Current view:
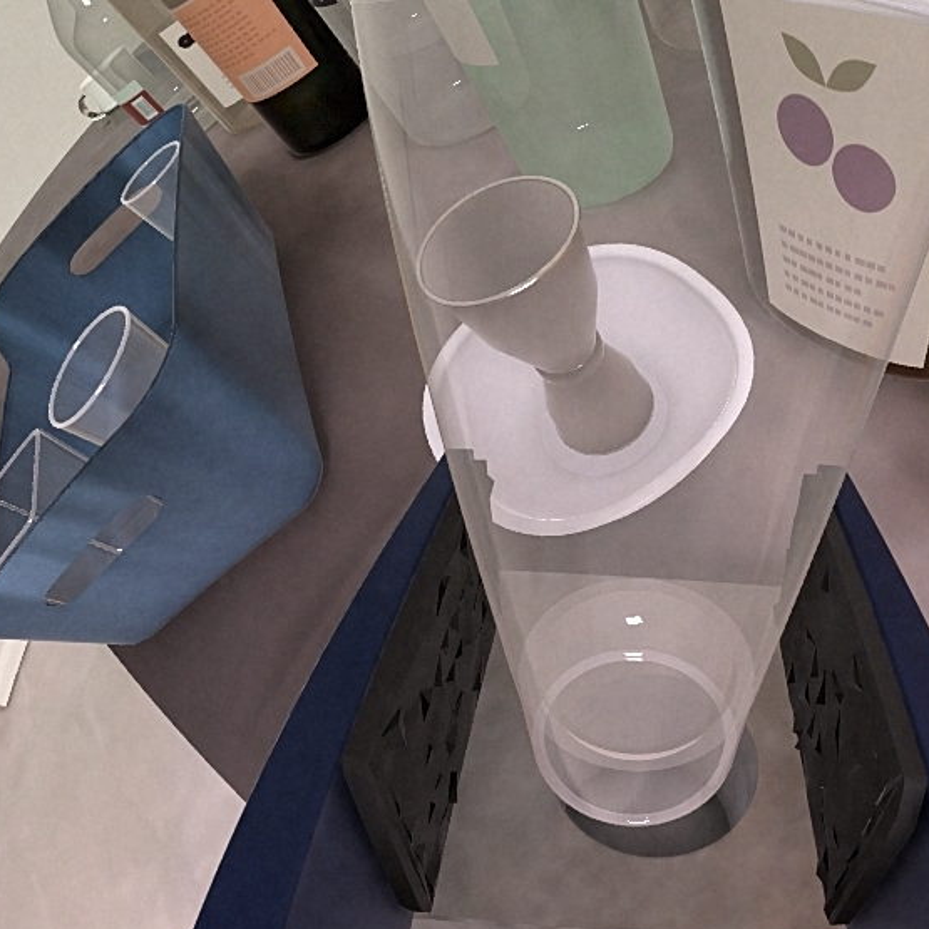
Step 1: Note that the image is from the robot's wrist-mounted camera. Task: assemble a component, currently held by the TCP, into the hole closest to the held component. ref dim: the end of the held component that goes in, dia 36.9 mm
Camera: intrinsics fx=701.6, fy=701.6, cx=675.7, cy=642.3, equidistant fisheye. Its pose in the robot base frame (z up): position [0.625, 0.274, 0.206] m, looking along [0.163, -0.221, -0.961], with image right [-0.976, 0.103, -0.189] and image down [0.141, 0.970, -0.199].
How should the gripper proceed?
Shift the component 4 mm to the right and 3 mm further from the camera. Then slide it straight in.
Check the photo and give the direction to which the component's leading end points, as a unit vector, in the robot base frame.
[0.28, 0.41, -0.87]
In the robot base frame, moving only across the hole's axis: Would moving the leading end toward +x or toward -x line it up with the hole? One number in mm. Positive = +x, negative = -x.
-4
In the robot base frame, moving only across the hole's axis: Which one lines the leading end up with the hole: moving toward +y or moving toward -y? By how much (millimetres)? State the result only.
-y, 2 mm
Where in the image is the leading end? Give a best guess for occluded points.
(634, 735)
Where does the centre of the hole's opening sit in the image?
(654, 759)
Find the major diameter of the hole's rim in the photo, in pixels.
210 px
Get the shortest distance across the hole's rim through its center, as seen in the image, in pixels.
183 px
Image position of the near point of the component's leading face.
(625, 828)
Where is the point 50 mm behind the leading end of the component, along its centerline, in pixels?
(644, 506)
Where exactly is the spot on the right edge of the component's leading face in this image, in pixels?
(735, 743)
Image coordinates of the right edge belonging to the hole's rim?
(758, 767)
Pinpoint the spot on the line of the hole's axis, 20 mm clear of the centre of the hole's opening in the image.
(661, 699)
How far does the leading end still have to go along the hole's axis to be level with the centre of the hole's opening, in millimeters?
13 mm
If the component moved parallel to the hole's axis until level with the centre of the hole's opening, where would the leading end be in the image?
(632, 771)
